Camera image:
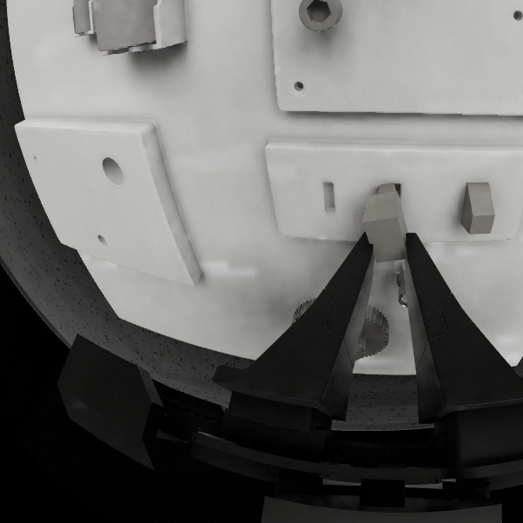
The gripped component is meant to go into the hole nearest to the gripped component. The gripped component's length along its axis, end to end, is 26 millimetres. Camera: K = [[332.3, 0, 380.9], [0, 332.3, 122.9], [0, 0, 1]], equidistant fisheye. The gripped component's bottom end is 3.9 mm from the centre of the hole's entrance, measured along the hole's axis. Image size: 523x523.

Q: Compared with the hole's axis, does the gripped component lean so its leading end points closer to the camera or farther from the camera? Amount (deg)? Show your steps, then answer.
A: Leading end at (388, 199)
20 mm back along its center line: (386, 230)
If it were straight, that would be at (387, 229)
The difference has a component of 1.2 px farther from the camera
At about 2.04 px/mm, that's 1.2 / 2.04 = 0.6 mm
Its tail end leans asin(0.6 / 20) = 2° that way, so its leading end points closer to the camera
=> 2° closer
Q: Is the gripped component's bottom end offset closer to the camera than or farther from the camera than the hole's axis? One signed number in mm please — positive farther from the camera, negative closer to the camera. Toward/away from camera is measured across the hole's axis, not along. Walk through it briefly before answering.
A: Leading end at (388, 199), hole at (389, 201)
Gap along the axis ≈ 3.9 mm
Pushed straight in, it lands at (388, 194)
Its miss has a component of 7.0 px closer to the camera
Scale that way ≈ 1.89 px/mm
Offset = 7.0 / 1.89 = 3.7 mm
=> -3.7
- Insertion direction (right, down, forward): [0.03, -0.36, 0.93]
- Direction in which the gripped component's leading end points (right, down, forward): [0.05, -0.39, 0.92]
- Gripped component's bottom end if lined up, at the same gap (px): (389, 206)
